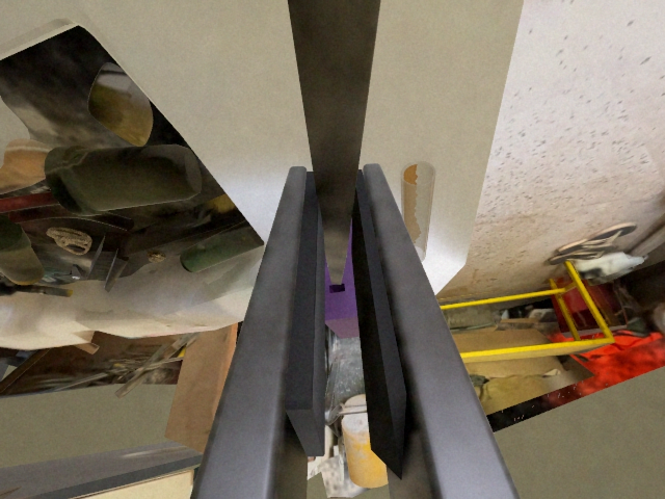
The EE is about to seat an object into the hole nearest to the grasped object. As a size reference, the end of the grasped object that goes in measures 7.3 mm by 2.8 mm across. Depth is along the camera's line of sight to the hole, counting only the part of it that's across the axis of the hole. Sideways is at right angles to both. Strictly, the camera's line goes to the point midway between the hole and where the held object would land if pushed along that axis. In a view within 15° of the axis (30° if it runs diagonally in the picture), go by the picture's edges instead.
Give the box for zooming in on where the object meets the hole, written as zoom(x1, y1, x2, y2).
zoom(280, 220, 390, 330)
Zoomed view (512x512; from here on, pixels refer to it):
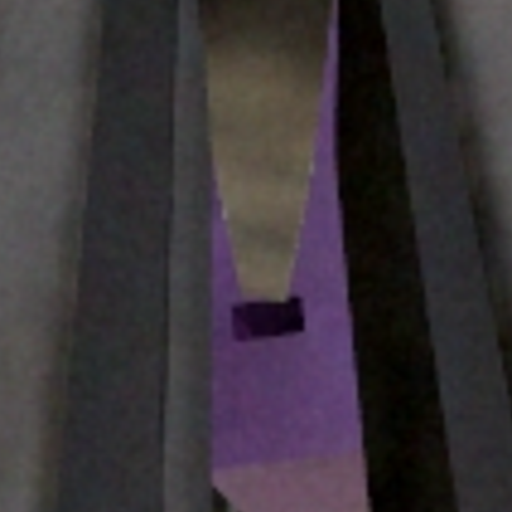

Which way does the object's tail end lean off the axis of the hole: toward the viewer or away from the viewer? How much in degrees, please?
toward, 18°

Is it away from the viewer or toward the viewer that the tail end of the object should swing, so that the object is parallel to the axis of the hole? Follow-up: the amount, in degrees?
away, 18°

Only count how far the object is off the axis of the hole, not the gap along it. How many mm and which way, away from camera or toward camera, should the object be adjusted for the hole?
1.2 mm away from the camera.

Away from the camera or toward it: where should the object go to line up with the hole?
Away from it

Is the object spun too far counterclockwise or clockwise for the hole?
Clockwise

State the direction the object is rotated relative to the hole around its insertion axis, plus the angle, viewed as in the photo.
clockwise, 14°

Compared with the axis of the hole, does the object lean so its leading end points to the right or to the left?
left

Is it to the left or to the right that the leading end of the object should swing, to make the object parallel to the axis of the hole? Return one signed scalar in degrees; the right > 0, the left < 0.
+5

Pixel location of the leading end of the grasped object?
(264, 289)

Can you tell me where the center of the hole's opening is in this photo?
(267, 318)

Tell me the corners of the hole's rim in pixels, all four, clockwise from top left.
(231, 305), (301, 294), (304, 332), (233, 342)

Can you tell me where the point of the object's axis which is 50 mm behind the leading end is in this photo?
(265, 198)

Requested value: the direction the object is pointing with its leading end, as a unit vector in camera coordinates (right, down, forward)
[0.01, 0.28, 0.96]

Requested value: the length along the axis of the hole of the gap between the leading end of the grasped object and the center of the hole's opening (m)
0.0108 m

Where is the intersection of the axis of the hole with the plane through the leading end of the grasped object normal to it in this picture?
(249, 288)

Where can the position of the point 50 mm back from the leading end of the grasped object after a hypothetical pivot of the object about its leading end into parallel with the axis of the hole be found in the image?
(149, 93)

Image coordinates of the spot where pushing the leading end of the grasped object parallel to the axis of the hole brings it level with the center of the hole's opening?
(282, 318)
